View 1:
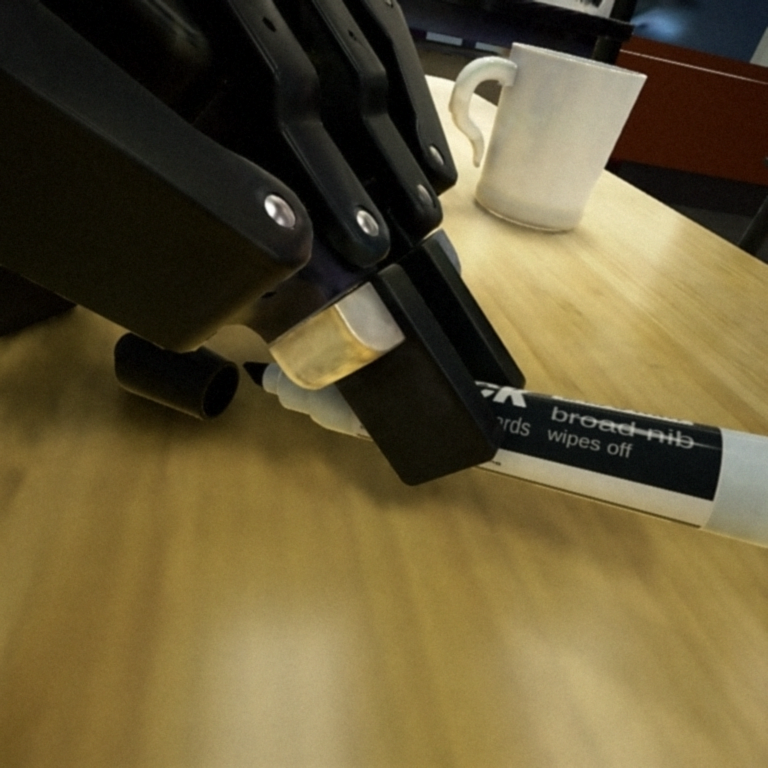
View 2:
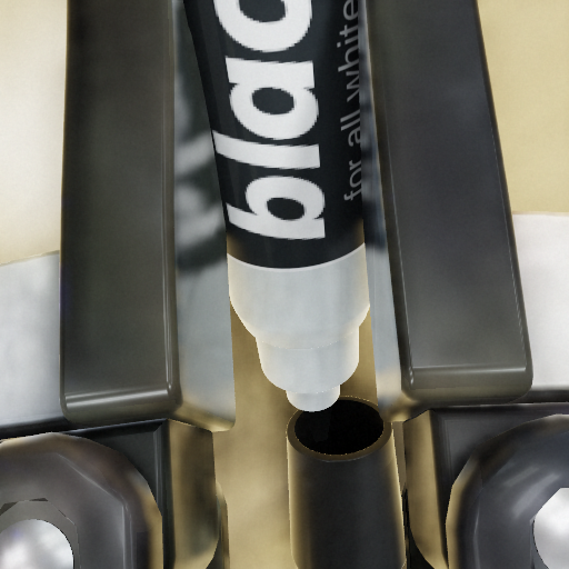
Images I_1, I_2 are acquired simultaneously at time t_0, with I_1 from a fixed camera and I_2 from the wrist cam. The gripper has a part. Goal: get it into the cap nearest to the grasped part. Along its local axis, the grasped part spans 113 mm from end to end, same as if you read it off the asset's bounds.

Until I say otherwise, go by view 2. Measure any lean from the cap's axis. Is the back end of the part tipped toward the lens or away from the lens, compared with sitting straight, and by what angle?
Toward the lens, 13°
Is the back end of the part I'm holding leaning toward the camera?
Yes.
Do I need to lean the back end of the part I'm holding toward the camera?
No.
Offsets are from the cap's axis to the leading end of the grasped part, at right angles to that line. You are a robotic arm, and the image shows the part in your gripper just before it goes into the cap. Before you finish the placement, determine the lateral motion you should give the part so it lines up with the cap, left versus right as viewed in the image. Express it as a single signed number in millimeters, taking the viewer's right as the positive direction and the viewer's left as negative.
+2.9 mm
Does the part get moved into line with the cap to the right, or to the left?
right
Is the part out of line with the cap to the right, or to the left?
left
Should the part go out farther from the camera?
Yes
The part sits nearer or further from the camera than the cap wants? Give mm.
Nearer, 7.4 mm.
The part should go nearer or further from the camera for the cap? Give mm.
Further, 7.4 mm.
